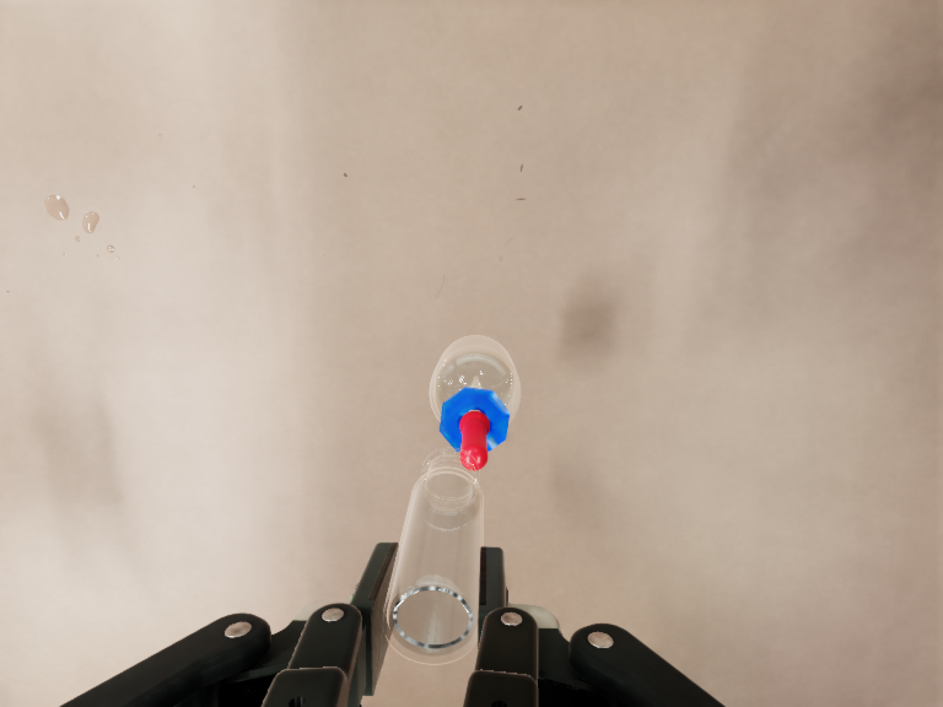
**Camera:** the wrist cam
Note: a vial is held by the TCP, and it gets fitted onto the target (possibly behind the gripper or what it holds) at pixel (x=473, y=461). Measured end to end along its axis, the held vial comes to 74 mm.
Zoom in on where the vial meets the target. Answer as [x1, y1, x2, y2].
[390, 400, 520, 530]
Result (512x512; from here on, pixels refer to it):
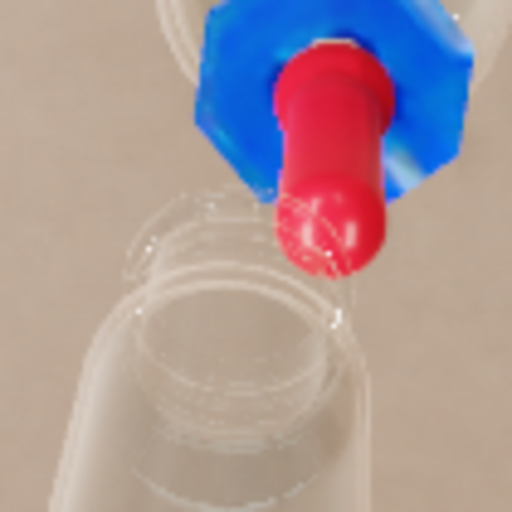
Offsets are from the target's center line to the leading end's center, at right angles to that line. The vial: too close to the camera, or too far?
Too close
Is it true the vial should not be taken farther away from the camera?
No
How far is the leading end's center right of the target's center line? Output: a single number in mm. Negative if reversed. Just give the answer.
-9.3
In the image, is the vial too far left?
Yes
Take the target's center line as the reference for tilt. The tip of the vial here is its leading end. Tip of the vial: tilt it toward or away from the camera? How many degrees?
Away, 6°
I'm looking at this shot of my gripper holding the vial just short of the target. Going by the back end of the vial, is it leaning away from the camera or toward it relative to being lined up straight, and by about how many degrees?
Away from the camera, 6°
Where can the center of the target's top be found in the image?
(330, 242)
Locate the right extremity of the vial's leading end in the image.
(353, 290)
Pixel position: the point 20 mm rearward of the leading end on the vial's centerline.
(224, 401)
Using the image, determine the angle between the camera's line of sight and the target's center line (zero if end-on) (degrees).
26°
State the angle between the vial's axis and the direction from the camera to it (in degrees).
33°
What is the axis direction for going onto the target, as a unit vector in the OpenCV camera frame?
[0.02, -0.23, 0.97]
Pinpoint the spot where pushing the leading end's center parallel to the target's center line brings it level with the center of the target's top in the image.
(248, 213)
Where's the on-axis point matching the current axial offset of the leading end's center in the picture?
(328, 312)
